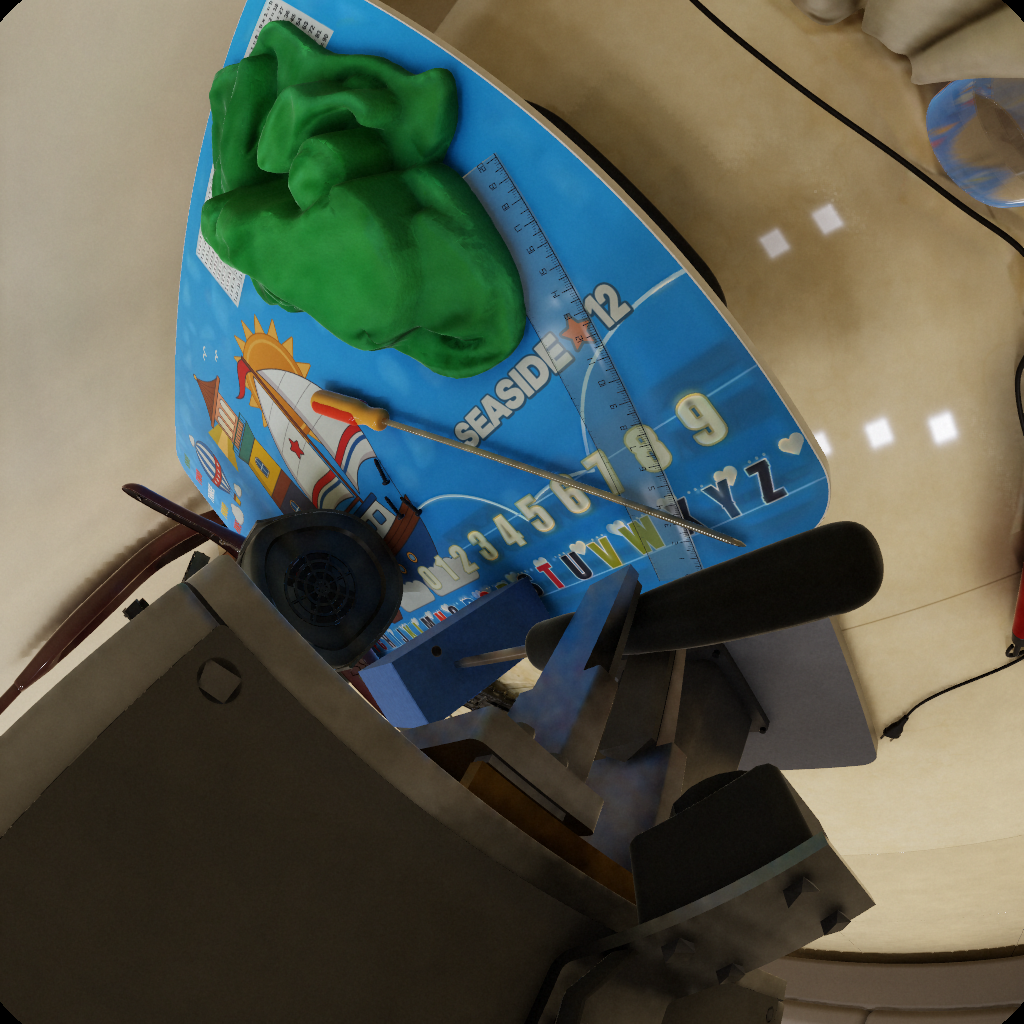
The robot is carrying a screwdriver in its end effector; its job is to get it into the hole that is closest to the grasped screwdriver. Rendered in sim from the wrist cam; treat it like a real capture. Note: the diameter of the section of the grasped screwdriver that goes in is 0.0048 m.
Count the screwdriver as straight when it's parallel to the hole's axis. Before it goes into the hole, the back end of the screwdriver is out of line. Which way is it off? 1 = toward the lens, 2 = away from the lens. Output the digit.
1
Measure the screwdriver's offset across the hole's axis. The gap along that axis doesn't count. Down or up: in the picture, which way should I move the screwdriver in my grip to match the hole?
up
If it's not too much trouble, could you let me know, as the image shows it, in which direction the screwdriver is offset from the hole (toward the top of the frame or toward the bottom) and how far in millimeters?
Toward the bottom of the frame, 8.6 mm
